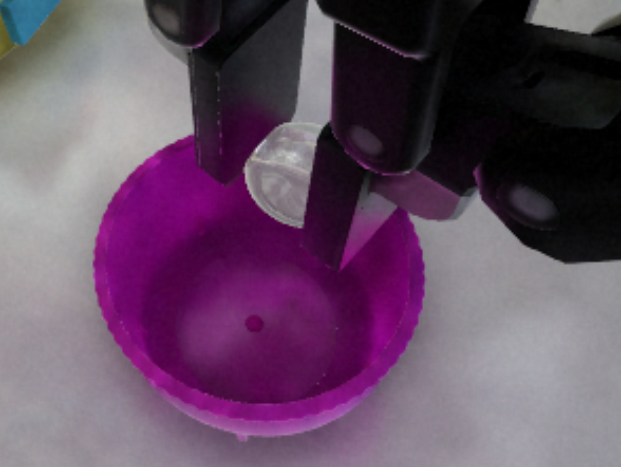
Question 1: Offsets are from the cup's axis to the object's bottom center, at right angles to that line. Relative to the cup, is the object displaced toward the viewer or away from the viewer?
Away from the viewer

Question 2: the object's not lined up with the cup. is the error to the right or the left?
to the right
